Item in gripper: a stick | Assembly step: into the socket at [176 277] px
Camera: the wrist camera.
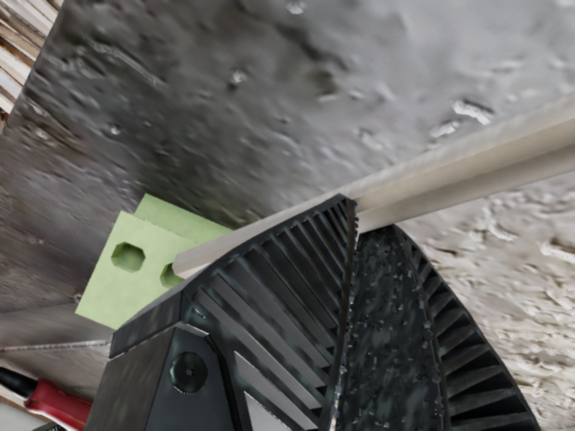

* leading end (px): (187, 266)
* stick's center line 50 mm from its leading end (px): (253, 243)
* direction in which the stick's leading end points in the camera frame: [-0.50, 0.20, 0.85]

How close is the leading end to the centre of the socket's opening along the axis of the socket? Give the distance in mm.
Can't tell exactly when looking along the axis: probably 10 to 35 mm. A look from the side would settle it.
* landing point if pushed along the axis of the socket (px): (190, 265)
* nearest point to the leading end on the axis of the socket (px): (172, 280)

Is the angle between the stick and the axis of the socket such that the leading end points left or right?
left

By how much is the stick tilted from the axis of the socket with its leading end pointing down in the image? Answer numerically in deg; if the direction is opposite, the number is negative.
9

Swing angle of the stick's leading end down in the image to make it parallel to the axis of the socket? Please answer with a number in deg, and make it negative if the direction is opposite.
-9

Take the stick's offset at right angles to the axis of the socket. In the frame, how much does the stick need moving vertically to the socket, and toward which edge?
4.5 mm, toward the bottom edge

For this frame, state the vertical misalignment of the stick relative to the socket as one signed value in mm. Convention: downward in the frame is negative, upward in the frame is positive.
+4.5 mm
